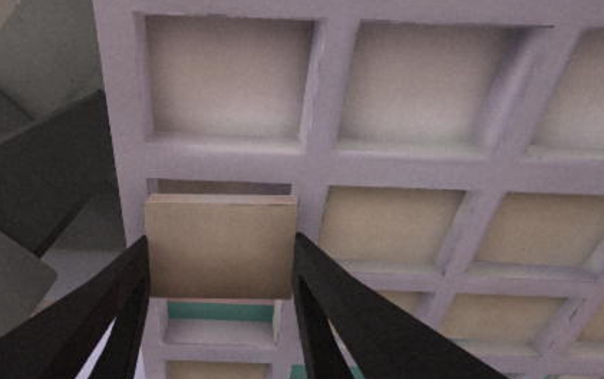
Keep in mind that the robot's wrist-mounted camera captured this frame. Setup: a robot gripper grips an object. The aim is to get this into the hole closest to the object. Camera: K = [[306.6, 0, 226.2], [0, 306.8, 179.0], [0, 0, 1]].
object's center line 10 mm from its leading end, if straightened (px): (220, 258)
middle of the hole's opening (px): (222, 227)
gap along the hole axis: 5 mm

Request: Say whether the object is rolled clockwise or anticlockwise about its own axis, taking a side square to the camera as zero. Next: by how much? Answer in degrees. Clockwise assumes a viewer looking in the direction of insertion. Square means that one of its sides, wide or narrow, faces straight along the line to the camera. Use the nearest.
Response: anticlockwise, 3°
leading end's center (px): (221, 240)
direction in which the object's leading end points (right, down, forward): [0.01, -0.26, 0.97]
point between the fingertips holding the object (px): (221, 246)
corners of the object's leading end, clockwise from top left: (151, 193), (293, 195), (287, 284), (156, 282)

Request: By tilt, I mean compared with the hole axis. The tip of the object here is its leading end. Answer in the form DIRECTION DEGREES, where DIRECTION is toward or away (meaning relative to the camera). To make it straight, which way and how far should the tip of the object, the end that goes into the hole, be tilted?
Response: toward 11

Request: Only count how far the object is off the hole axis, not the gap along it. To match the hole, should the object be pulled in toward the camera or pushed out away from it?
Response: Pulled in
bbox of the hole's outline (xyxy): [147, 178, 301, 270]
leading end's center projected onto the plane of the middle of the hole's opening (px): (222, 232)
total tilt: 11°
